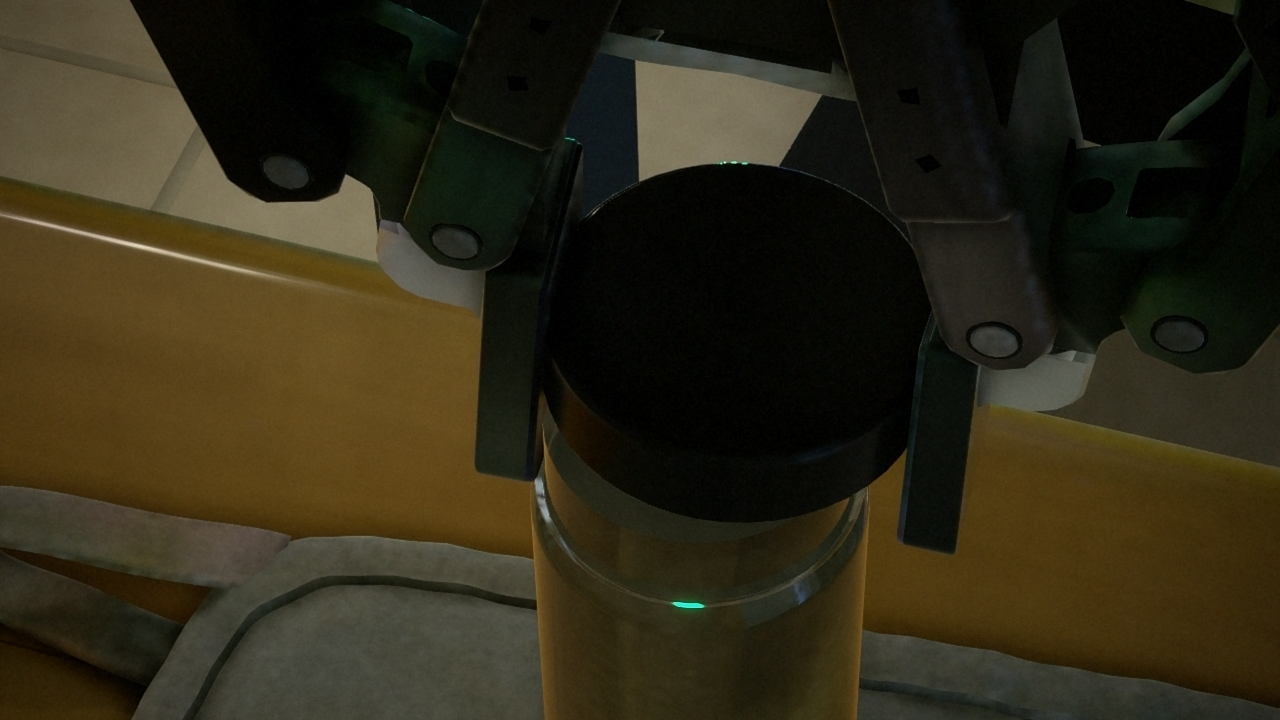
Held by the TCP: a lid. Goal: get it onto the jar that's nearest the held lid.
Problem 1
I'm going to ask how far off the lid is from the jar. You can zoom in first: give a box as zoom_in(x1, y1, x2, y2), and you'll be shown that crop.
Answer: zoom_in(330, 0, 1000, 670)
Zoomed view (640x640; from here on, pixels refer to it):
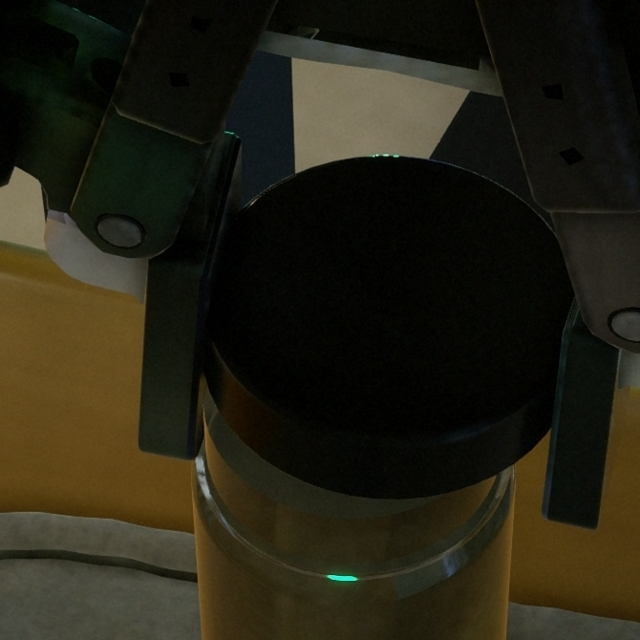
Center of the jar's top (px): (353, 396)
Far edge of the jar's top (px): (354, 281)
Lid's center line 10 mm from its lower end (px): (391, 296)
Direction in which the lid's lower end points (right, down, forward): [-0.01, 0.63, 0.78]
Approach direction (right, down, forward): [0.01, 0.63, 0.77]
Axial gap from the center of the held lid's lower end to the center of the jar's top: 7.9 mm
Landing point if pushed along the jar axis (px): (387, 393)

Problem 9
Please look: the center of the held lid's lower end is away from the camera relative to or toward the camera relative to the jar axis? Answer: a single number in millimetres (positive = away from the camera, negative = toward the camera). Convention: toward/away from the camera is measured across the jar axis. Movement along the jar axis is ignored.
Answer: 0.5

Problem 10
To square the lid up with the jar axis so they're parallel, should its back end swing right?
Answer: No

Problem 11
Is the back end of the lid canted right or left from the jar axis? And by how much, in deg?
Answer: Right, 2°
